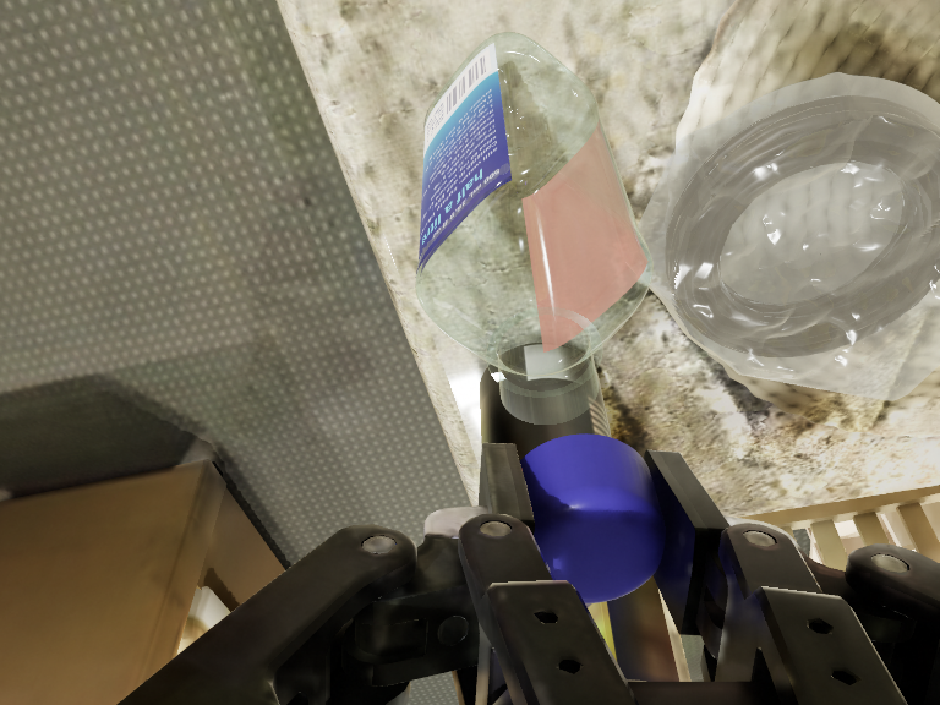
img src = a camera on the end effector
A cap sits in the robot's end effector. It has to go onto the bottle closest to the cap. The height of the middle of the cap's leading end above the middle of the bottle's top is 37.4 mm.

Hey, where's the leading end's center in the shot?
(578, 489)
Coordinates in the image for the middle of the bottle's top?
(549, 391)
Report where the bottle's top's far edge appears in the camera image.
(554, 424)
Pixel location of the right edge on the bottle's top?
(599, 383)
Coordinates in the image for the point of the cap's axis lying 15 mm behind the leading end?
(588, 541)
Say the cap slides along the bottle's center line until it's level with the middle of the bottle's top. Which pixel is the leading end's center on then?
(559, 372)
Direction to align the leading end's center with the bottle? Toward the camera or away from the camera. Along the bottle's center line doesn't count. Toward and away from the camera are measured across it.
away
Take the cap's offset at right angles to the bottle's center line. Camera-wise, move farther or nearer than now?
Farther
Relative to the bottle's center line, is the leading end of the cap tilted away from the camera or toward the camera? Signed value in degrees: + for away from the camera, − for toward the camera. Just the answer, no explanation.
9
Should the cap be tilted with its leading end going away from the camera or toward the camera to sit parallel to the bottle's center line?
toward
